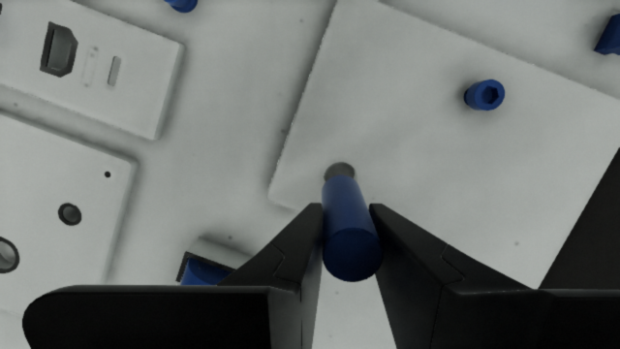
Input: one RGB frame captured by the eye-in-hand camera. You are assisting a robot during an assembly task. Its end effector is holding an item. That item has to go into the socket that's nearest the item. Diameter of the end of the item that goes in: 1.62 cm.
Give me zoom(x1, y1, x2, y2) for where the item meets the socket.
zoom(280, 120, 420, 260)
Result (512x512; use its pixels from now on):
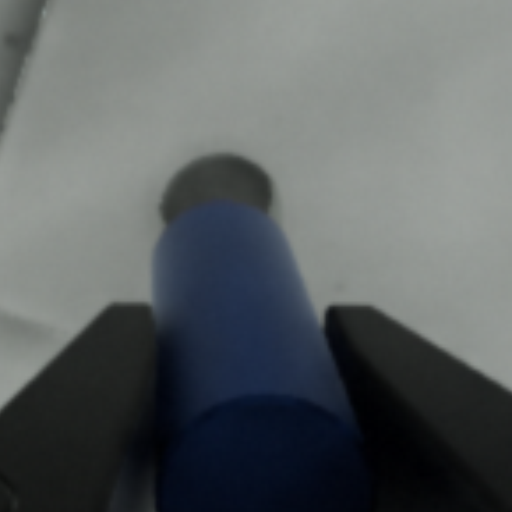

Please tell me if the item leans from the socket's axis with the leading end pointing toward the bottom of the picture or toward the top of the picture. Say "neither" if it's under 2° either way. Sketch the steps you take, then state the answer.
Leading end at (222, 267)
30 mm back along its center line: (242, 379)
If it were straight, that would be at (244, 352)
The difference has a component of 27.9 px toward the bottom of the picture
At about 10.93 px/mm, that's 27.9 / 10.93 = 2.6 mm
Its tail end leans asin(2.6 / 30) = 5° that way, so its leading end points toward the top of the picture
Final answer: Up

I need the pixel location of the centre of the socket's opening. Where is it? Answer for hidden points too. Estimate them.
(220, 215)

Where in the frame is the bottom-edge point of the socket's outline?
(219, 275)

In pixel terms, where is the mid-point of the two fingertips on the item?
(223, 357)

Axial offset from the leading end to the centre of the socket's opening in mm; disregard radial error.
Hard to tell from nearly end-on: probably 16 to 33 mm. A look from the side would help.

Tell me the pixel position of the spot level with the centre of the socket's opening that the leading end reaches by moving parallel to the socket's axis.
(208, 216)

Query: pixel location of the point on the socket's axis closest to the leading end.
(237, 265)

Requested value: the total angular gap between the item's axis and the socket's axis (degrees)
5
